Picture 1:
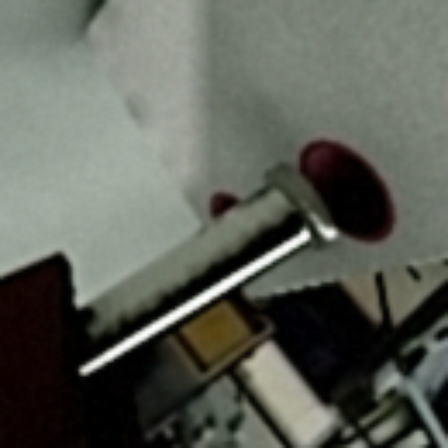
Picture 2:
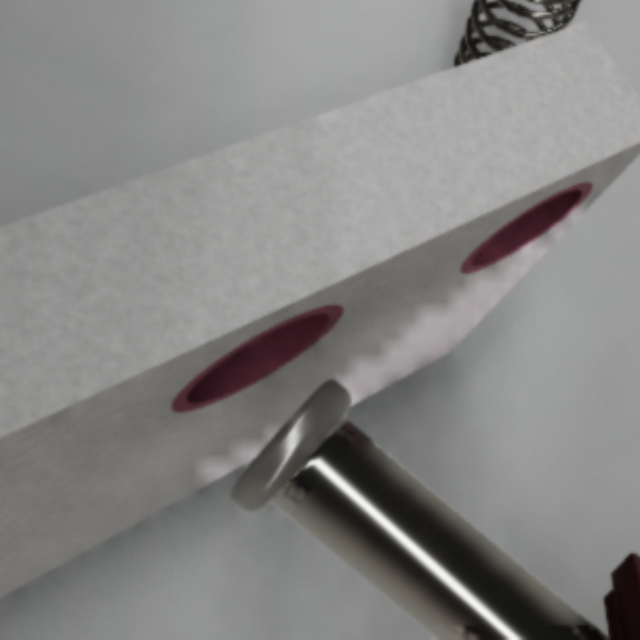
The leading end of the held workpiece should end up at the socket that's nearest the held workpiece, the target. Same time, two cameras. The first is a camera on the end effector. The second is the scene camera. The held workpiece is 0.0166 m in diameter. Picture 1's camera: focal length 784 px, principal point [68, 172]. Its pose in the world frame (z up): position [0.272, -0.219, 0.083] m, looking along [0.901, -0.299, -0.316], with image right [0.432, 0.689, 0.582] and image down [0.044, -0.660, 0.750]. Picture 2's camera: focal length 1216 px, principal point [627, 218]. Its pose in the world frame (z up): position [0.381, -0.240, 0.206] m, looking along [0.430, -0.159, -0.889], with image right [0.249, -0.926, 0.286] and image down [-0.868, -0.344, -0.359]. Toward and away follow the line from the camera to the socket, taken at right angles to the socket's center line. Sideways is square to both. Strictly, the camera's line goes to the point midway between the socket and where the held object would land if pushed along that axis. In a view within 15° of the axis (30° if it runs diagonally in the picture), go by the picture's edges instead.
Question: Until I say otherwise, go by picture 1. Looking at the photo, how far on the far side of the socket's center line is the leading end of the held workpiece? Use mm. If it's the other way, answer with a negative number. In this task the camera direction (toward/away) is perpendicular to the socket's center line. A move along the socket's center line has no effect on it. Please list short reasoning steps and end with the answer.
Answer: Picture 1: leading end at [309, 200], socket at [344, 191]
Picture 2: leading end at [278, 434], socket at [260, 358]
Let g be the gap along the axis, d the offset away from picture 1's camera, and s the offset downward in picture 1
s ≈ -2.3 mm
In picture 1 it looks 5.4 mm out along the axis: 0.82 g + 0.57 d + 0.01 s = 5.4
In picture 2 it looks -2.6 mm across the axis (right is positive): 0.97 d + 0.26 s = -2.6
Solving: g = 8.0 mm, d = -2.1 mm
Answer: -2.1
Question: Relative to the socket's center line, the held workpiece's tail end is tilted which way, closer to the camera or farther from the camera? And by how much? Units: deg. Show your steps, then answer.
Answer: If it were straight, the held workpiece would be seen about 57° from end-on
It's seen about 76° from end-on
Its tail end leans 76 - 57 = 19° farther from the camera, so its leading end points closer to the camera
Answer: Farther, 19°
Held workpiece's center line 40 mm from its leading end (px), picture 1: [109, 330]
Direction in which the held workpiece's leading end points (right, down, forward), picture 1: [0.84, -0.54, 0.01]
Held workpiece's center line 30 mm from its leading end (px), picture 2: [488, 608]
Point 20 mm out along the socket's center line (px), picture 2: [356, 513]
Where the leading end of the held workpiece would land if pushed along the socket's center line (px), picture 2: [240, 373]
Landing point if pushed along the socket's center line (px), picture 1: [341, 177]
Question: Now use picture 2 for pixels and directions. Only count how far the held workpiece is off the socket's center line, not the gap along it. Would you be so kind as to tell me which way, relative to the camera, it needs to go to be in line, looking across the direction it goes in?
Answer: Toward the camera
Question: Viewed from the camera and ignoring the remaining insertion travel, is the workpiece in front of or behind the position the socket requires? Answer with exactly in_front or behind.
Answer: behind
